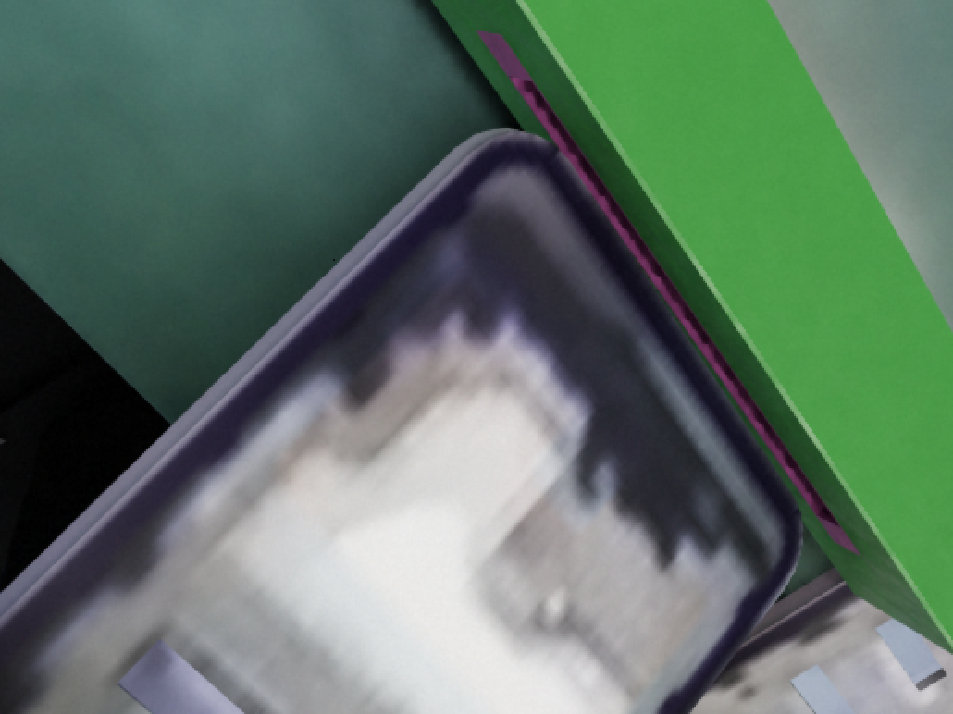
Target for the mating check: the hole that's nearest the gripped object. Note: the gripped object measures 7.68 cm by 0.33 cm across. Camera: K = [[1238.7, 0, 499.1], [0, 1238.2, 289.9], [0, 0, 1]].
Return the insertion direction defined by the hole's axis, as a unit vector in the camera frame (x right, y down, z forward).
[0.71, -0.68, 0.19]

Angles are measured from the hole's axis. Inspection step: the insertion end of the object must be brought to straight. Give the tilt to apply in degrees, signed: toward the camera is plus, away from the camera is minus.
7°

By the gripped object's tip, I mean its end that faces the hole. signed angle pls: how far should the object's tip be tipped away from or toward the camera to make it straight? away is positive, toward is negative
-7°

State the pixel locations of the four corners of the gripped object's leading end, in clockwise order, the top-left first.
(534, 128), (551, 129), (809, 515), (791, 508)

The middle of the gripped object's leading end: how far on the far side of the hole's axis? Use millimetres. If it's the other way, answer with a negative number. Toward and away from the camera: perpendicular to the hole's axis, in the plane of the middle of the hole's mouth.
-0.2

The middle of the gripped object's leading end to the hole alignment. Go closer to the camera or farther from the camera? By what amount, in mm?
Farther, 0.2 mm

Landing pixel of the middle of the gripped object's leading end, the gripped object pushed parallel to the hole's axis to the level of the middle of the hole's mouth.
(695, 328)

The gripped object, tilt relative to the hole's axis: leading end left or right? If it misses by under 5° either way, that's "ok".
ok

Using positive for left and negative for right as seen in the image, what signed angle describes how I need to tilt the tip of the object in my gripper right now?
-3°

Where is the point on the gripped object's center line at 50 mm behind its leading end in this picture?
(407, 658)

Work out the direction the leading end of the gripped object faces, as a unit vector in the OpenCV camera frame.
[0.65, -0.69, 0.31]

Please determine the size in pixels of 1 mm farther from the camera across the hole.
2.3

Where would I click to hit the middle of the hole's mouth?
(692, 326)
